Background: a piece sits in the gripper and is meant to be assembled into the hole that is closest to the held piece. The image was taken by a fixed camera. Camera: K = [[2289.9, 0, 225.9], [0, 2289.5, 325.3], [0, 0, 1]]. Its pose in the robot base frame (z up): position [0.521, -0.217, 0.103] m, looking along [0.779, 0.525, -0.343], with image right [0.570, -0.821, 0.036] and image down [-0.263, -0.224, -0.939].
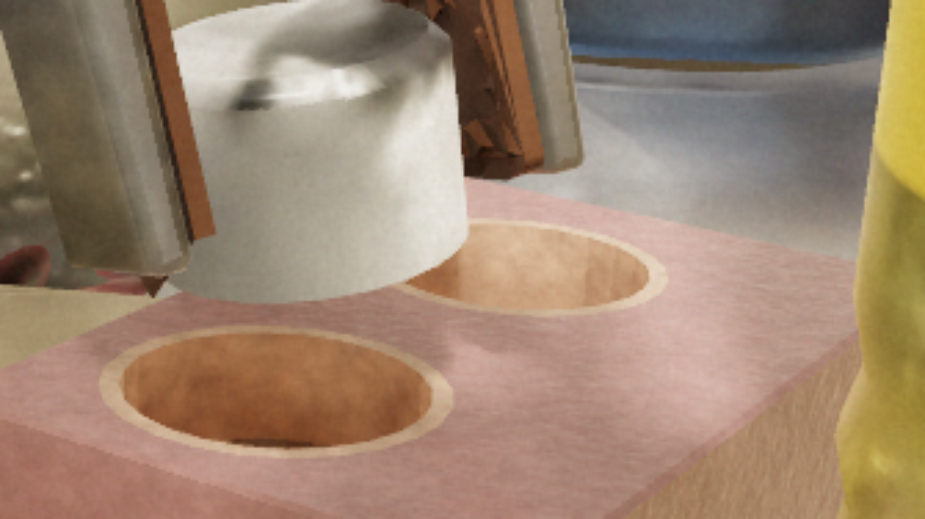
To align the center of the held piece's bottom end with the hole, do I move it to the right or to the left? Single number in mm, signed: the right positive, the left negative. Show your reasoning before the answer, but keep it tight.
Leading end at (310, 241), hole at (276, 386)
Gap along the axis ≈ 15.8 mm
Pushed straight in, it lands at (302, 396)
Its miss has a component of 26.9 px to the right
Scale that way ≈ 10.25 px/mm
Offset = 26.9 / 10.25 = 2.6 mm
Answer: -2.6
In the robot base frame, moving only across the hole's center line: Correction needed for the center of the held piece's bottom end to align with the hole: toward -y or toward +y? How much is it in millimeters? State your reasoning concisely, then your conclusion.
Move to the right ≈ -2.6 mm, along [0.53, -0.85, 0.00]
Move away from the viewer ≈ 2.2 mm, along [0.85, 0.53, 0.00]
y: -2.6 × -0.85 + 2.2 × 0.53 = 3.4 mm
Answer: 3.4 mm +y
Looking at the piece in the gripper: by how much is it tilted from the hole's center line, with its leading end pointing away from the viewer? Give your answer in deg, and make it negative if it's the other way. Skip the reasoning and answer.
3
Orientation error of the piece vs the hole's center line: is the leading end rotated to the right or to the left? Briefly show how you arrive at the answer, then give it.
Leading end at (310, 241)
20 mm back along its center line: (286, 38)
If it were straight, that would be at (321, 34)
The difference has a component of 34.6 px to the left
At about 10.92 px/mm, that's 34.6 / 10.92 = 3.2 mm
Its upper end leans asin(3.2 / 20) = 9° that way, so its leading end points to the right
Answer: right
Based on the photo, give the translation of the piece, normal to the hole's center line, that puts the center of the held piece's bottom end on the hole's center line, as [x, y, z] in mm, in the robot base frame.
[0.5, 3.4, 0.0]
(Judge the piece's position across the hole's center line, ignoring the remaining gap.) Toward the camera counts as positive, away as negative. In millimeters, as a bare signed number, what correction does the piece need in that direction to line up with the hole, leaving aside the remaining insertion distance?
-2.2
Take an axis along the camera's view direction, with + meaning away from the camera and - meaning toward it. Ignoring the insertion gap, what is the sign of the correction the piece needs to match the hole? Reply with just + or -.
+
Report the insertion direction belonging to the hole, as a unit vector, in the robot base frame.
[0.00, 0.00, -1.00]
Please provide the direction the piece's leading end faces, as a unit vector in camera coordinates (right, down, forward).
[0.12, 0.92, 0.38]
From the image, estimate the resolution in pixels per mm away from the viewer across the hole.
3.7
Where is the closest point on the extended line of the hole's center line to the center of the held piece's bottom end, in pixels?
(283, 233)
